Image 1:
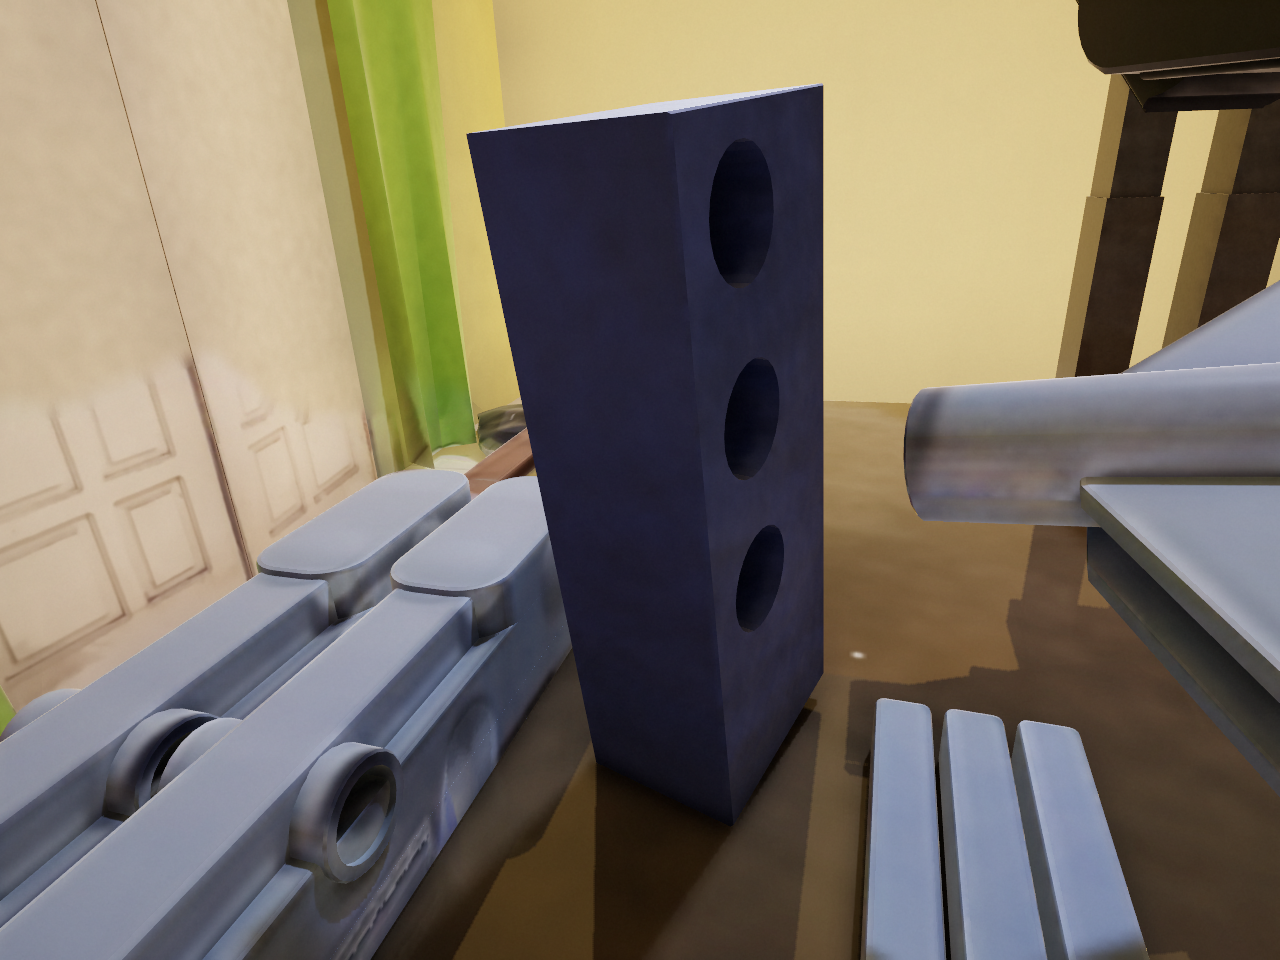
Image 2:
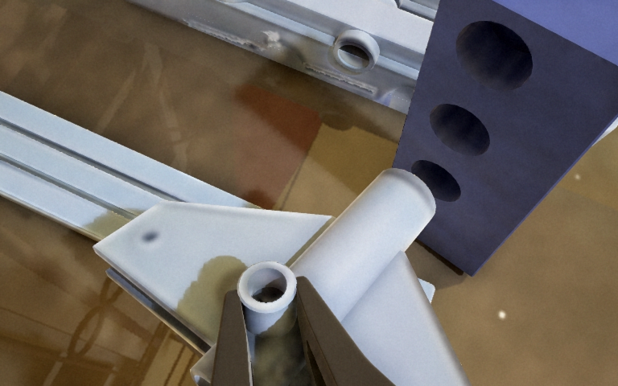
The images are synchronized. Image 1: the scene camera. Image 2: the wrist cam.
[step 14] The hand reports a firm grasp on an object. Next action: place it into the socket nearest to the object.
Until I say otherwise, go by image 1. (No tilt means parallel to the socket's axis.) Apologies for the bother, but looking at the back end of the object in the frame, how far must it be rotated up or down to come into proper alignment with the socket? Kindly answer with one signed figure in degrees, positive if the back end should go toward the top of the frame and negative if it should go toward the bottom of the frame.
-10.0°
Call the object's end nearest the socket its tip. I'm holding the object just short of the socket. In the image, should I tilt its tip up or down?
Up
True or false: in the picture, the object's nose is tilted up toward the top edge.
False
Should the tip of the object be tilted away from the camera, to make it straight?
No
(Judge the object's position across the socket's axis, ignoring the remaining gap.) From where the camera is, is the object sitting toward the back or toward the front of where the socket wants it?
back
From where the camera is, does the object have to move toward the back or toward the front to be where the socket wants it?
front
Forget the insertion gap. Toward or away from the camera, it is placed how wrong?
Too far away from the camera
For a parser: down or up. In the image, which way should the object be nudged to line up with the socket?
up
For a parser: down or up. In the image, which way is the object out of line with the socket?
down
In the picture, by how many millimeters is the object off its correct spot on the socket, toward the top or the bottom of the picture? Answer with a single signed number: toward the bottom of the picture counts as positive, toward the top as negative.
+2 mm
